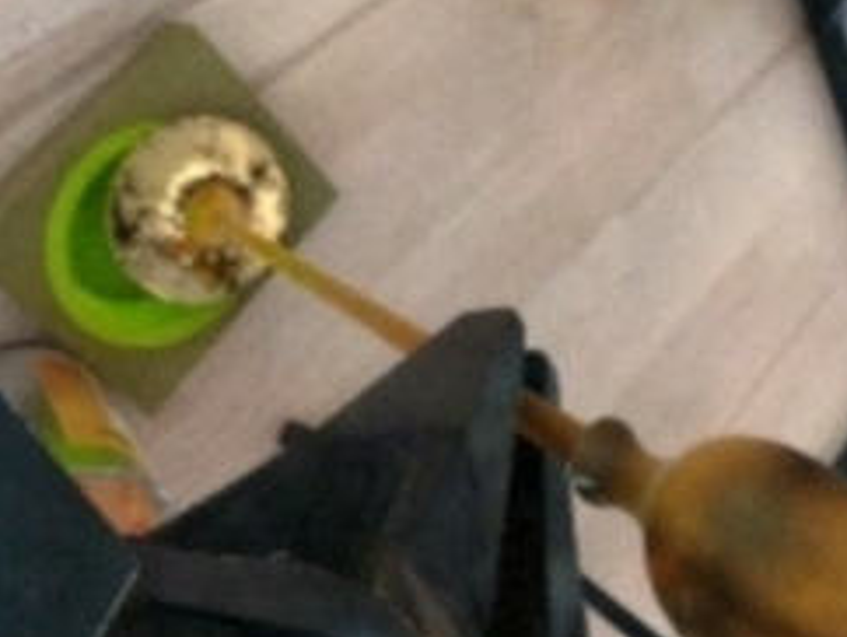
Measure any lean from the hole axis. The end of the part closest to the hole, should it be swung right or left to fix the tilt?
It should be swung left.
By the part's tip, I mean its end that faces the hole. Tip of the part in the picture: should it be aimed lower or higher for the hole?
higher
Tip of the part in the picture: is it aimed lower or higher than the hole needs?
lower
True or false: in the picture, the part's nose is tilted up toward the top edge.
False
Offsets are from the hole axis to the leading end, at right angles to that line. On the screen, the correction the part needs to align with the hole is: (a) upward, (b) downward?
(b) downward
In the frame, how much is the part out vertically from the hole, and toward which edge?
8.9 mm, toward the top edge
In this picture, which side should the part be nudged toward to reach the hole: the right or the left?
It should be nudged toward the left.
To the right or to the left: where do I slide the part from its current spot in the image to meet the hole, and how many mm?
To the left, 13.0 mm
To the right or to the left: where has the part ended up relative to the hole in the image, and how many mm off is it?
To the right, 13.0 mm
